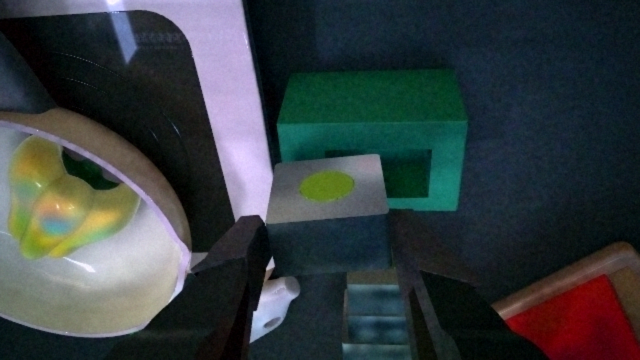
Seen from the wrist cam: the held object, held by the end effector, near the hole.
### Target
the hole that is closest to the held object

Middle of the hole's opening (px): [377, 174]
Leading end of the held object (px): [330, 183]
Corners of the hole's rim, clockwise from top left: [324, 149], [432, 148], [428, 198], [328, 198]
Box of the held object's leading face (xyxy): [275, 153, 382, 211]
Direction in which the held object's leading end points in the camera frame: [0.02, -0.52, 0.85]
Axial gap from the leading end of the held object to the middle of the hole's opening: 6.6 mm
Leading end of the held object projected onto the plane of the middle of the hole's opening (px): [331, 172]
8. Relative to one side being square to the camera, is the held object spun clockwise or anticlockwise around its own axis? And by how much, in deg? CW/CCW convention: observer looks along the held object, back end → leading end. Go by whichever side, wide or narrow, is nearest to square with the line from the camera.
Anticlockwise, 6 degrees
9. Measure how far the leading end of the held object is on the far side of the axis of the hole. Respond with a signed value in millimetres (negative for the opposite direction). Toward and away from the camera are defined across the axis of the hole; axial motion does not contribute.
0.2
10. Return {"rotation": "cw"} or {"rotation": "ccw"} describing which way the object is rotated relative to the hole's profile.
{"rotation": "ccw"}
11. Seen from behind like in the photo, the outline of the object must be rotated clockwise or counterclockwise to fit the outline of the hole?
clockwise
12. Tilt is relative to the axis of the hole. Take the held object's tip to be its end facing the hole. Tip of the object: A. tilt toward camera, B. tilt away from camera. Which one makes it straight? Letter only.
A
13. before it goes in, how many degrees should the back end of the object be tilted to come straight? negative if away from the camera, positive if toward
-6°
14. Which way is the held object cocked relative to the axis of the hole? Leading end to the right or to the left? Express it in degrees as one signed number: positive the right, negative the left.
-4
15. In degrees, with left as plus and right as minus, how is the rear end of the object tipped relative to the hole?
-4°
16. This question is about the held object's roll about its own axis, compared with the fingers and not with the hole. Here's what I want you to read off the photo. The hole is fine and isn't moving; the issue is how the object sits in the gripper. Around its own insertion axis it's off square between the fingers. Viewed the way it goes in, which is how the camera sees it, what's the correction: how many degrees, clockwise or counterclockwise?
6 degrees clockwise
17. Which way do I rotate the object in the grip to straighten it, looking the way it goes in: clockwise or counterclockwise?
clockwise
